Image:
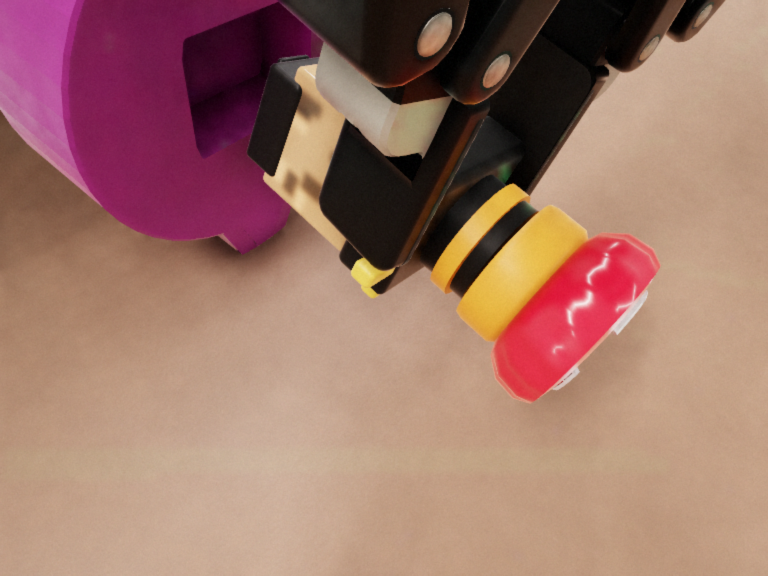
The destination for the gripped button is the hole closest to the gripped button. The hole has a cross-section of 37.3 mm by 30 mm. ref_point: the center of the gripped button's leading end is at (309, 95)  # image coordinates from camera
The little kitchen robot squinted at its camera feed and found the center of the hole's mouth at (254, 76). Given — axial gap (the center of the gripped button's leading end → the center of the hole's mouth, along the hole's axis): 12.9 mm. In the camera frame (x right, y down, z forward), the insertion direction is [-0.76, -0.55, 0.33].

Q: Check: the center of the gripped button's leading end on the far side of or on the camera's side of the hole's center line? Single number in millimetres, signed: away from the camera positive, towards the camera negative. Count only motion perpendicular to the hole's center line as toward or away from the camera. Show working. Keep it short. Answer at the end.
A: Leading end at (309, 95), hole at (254, 76)
Gap along the axis ≈ 12.9 mm
Pushed straight in, it lands at (271, 71)
Its miss has a component of 12.2 px away from the camera
Scale that way ≈ 2.88 px/mm
Offset = 12.2 / 2.88 = 4.2 mm
Answer: +4.2

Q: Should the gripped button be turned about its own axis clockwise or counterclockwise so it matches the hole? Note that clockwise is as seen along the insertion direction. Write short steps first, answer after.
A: Across its leading end, its midline runs from (295, 136) to (325, 50)
Matched to the hole, that would run from (304, 132) to (316, 52)
So it's rolled about 15° clockwise
Answer: counterclockwise

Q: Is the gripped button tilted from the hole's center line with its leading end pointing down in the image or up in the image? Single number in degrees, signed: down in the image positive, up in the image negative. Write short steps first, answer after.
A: Leading end at (309, 95)
50 mm back along its center line: (471, 232)
If it were straight, that would be at (487, 204)
The difference has a component of 32.2 px down in the image
At about 4.9 px/mm, that's 32.2 / 4.9 = 6.6 mm
Its tail end leans asin(6.6 / 50) = 8° that way, so its leading end points up in the image
Answer: -8

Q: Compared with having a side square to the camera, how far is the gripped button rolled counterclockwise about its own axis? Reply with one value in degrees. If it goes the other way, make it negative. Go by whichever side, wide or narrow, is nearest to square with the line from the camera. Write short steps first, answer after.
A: Across its leading end, its midline runs from (295, 136) to (325, 50)
Square to the camera, that would run from (279, 135) to (340, 55)
So it's rolled about 33° counterclockwise
Answer: +33

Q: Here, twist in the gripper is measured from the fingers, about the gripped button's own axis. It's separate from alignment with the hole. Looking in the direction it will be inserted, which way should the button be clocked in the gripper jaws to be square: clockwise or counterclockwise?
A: Counterclockwise

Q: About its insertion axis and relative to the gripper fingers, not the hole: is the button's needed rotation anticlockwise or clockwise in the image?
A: anticlockwise

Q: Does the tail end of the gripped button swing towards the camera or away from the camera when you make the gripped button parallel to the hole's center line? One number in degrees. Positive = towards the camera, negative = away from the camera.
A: +4

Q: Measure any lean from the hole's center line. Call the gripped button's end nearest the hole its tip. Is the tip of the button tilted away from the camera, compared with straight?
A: No

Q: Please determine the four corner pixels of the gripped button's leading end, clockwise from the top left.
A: (266, 57), (373, 43), (341, 123), (240, 151)

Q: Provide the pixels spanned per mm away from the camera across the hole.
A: 3.0

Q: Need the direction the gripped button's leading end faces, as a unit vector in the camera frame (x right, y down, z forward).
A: [-0.71, -0.66, 0.23]

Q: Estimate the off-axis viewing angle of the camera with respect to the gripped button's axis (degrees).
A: 59
